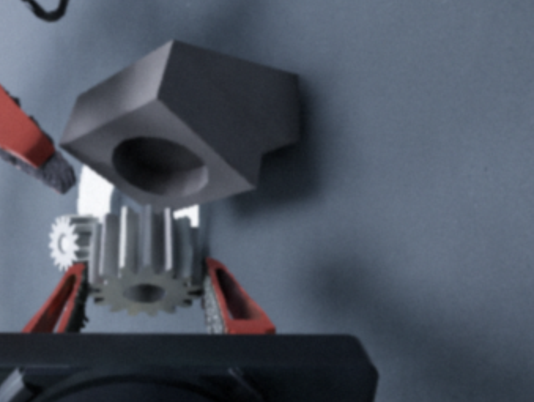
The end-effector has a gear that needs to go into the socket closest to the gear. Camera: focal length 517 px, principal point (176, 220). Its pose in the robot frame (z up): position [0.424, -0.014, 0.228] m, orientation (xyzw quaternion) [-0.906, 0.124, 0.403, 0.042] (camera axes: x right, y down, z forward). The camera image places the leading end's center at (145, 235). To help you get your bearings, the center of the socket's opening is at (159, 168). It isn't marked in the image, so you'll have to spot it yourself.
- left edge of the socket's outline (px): (111, 155)
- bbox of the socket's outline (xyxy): [111, 136, 207, 196]
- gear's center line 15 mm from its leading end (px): (145, 269)
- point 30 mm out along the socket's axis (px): (144, 225)
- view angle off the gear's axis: 58°
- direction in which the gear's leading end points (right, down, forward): [-0.02, -0.83, 0.55]
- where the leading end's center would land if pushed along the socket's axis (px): (167, 152)
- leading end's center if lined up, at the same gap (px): (138, 248)

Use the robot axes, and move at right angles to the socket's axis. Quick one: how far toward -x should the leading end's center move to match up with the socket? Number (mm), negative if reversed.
12

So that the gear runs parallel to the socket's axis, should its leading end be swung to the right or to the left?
right

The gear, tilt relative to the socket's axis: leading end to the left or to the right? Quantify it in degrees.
12° left

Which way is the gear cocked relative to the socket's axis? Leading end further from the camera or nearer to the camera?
further

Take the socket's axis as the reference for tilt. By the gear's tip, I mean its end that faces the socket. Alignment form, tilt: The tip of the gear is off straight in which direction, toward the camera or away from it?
The tip is off straight by 6° away from the camera.

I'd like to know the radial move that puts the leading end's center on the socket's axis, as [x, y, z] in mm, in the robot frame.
[-12.4, -2.9, -5.0]

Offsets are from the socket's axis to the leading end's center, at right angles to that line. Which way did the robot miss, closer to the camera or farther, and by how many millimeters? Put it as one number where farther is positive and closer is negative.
-14 mm

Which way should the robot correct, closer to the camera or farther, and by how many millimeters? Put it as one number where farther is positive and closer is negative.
+14 mm

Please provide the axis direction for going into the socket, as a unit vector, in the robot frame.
[0.00, 0.87, -0.49]
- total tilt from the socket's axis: 13°
